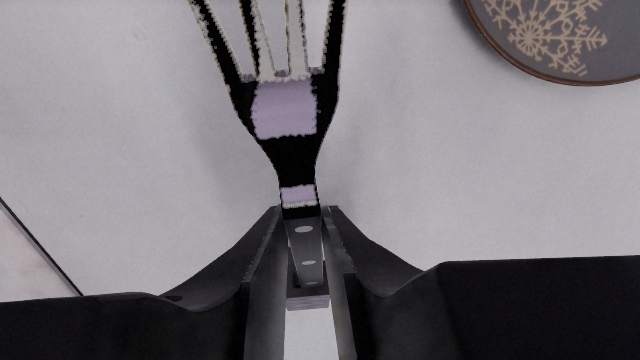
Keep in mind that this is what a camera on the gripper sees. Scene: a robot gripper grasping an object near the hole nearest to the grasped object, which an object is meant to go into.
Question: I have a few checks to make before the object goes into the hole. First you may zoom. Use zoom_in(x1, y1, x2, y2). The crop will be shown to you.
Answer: zoom_in(240, 230, 340, 330)
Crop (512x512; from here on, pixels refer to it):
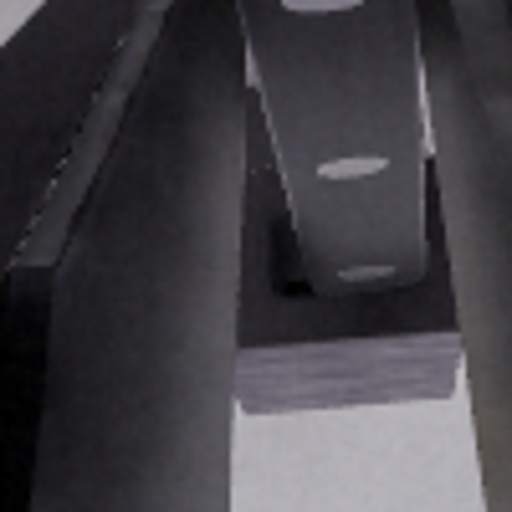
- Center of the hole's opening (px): (340, 250)
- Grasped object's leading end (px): (367, 269)
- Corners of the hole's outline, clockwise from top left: (265, 216), (409, 204), (416, 285), (269, 297)
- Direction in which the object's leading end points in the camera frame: [0.01, 0.43, 0.90]
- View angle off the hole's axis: 11.5 deg
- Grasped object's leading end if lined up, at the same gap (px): (340, 249)
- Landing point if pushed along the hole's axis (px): (367, 270)

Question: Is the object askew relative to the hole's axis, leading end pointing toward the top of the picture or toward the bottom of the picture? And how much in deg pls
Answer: 0.6 deg down

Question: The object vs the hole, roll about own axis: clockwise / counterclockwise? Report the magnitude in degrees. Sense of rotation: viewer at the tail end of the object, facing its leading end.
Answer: 2.4 deg counterclockwise

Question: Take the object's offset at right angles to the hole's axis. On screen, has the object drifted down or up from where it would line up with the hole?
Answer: Down

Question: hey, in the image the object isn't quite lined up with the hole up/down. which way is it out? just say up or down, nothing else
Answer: down
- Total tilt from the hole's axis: 1.0 deg
